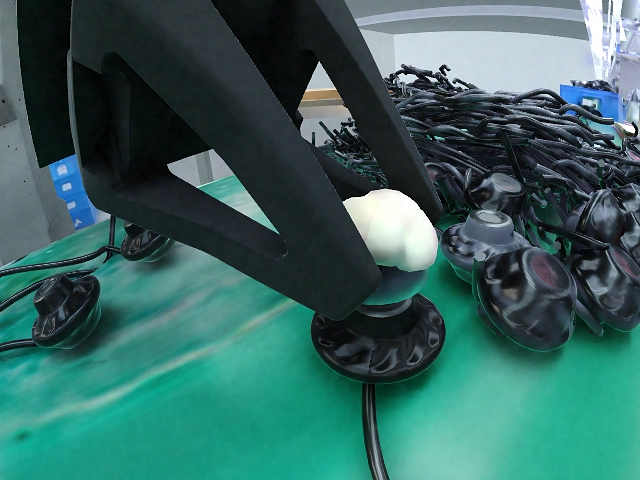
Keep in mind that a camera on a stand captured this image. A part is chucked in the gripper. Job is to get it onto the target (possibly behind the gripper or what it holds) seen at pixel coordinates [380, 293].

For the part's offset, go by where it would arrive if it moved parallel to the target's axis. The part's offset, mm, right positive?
-2 mm

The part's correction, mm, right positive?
2 mm

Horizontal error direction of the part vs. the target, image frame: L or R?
L

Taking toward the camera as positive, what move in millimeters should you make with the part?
-8 mm

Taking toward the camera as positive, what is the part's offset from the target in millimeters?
8 mm
